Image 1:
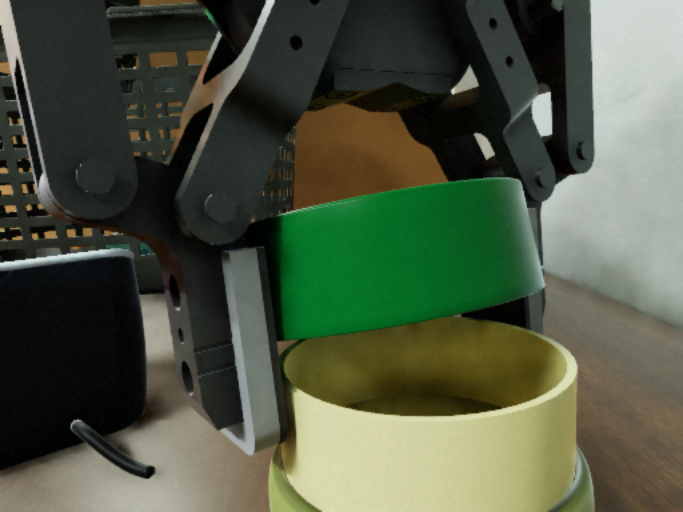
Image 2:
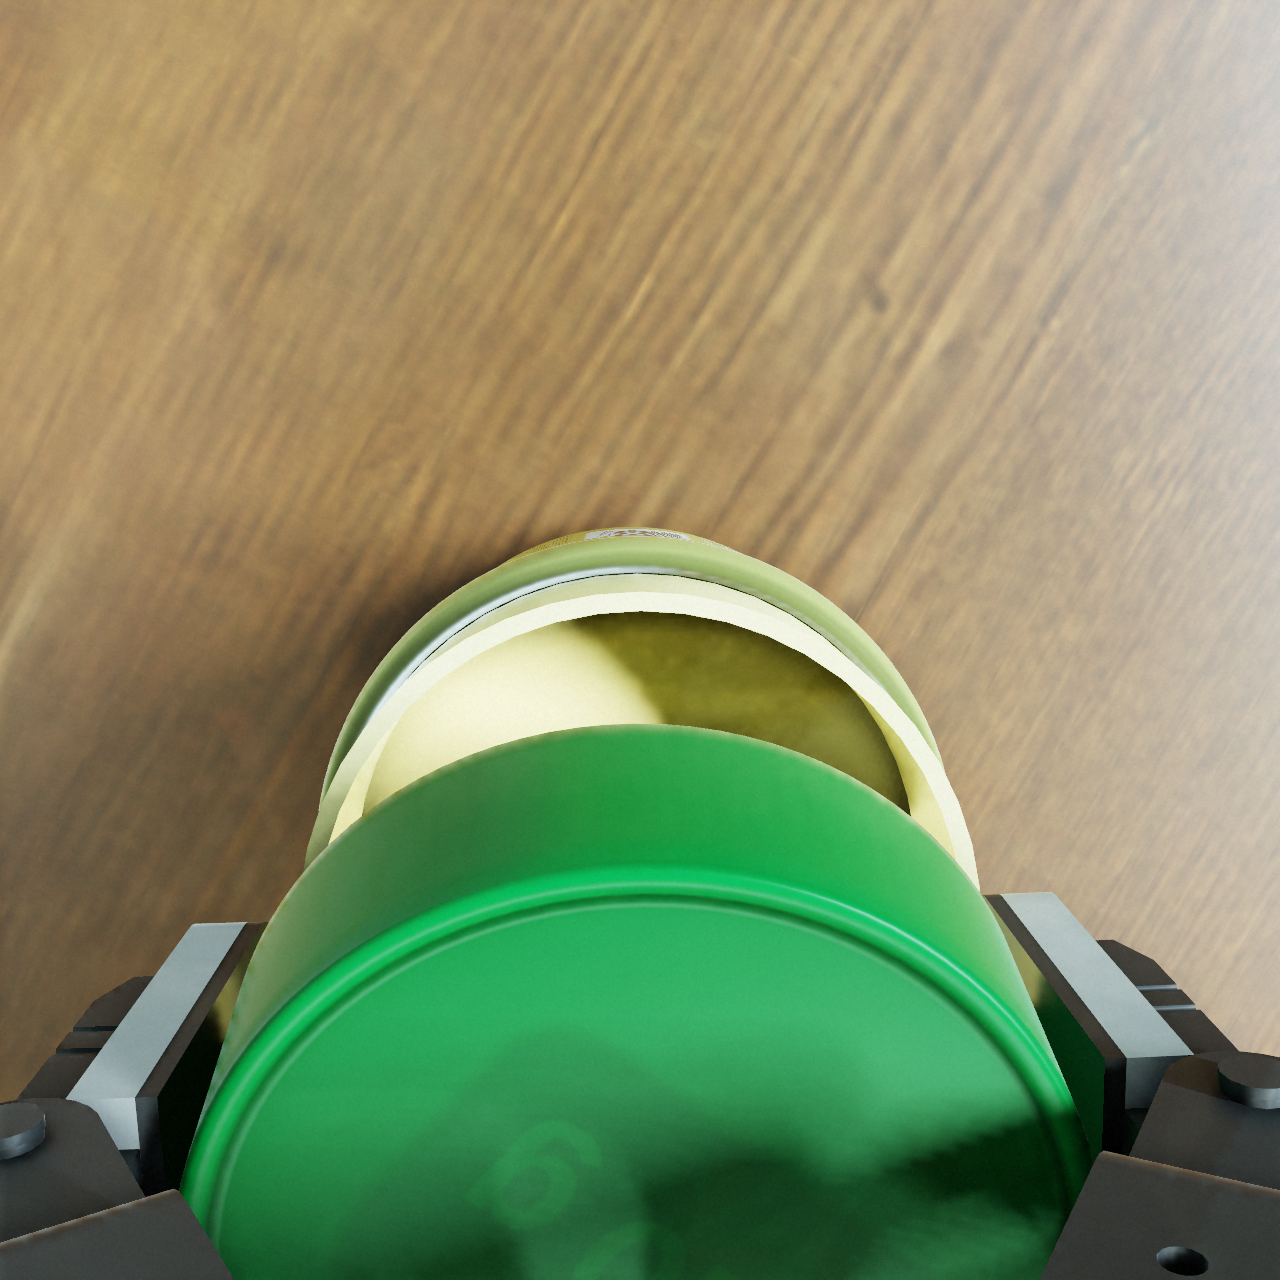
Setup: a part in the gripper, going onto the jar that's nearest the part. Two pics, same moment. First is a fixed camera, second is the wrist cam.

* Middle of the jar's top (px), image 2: (640, 931)
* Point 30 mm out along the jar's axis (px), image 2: (648, 1064)
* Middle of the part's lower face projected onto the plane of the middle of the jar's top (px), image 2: (631, 1057)
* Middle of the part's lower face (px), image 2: (632, 1092)
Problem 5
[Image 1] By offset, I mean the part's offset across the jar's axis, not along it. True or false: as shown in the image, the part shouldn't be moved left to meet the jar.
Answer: True
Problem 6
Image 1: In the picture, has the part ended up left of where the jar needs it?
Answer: Yes
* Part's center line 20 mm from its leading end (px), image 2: (640, 1258)
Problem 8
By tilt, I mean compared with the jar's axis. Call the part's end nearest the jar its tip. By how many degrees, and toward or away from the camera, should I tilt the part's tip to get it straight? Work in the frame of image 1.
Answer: 9 degrees, away from the camera.
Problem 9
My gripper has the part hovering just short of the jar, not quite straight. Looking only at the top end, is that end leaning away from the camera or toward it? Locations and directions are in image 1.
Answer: Away from the camera.
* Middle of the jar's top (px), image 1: (420, 354)
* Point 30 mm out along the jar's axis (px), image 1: (415, 214)
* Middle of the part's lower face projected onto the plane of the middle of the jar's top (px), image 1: (389, 340)
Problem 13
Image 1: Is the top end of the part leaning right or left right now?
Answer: Left
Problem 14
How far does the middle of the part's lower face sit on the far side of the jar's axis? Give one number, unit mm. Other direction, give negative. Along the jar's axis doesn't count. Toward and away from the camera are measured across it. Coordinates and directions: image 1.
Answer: 9.7
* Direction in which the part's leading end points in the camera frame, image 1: [0.18, 0.98, -0.02]
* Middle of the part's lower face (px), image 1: (388, 308)
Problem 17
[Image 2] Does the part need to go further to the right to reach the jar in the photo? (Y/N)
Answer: Y
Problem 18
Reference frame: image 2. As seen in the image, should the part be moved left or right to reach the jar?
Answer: Right
